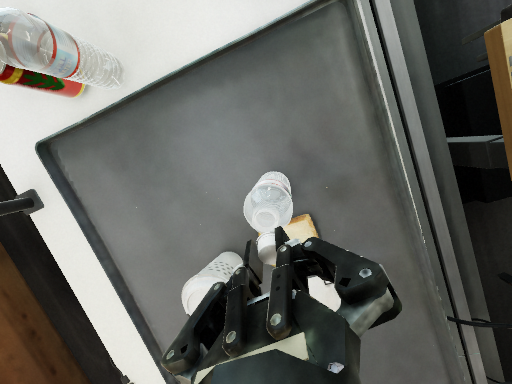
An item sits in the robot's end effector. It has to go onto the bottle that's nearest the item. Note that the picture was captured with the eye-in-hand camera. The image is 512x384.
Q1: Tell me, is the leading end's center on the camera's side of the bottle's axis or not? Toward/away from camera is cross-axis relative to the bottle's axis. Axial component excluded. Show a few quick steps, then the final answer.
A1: Leading end at (270, 242), bottle at (265, 222)
Gap along the axis ≈ 14.3 mm
Pushed straight on, it lands at (271, 236)
Its miss has a component of 12.9 px away from the camera
Scale that way ≈ 0.93 px/mm
Offset = 12.9 / 0.93 = 13.9 mm
=> no

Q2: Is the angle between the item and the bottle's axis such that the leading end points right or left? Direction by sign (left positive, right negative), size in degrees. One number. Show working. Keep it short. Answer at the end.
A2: Leading end at (270, 242)
10 mm back along its center line: (271, 249)
If it were straight, that would be at (270, 247)
The difference has a component of 2.1 px right
At about 1.1 px/mm, that's 2.1 / 1.1 = 1.9 mm
Its back end leans asin(1.9 / 10) = 11° that way, so its leading end points left
=> 11

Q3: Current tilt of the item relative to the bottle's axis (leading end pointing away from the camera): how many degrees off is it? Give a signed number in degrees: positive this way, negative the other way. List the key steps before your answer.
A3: Leading end at (270, 242)
10 mm back along its center line: (271, 249)
If it were straight, that would be at (270, 247)
The difference has a component of 2.7 px away from the camera
At about 1.01 px/mm, that's 2.7 / 1.01 = 2.7 mm
Its back end leans asin(2.7 / 10) = 16° that way, so its leading end points towards the camera
=> -16

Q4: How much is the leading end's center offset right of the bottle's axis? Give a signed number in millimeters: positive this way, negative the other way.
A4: 8.7
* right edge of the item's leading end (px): (284, 243)
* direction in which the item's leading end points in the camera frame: [-0.04, -0.49, 0.87]
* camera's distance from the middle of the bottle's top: 22.1 cm
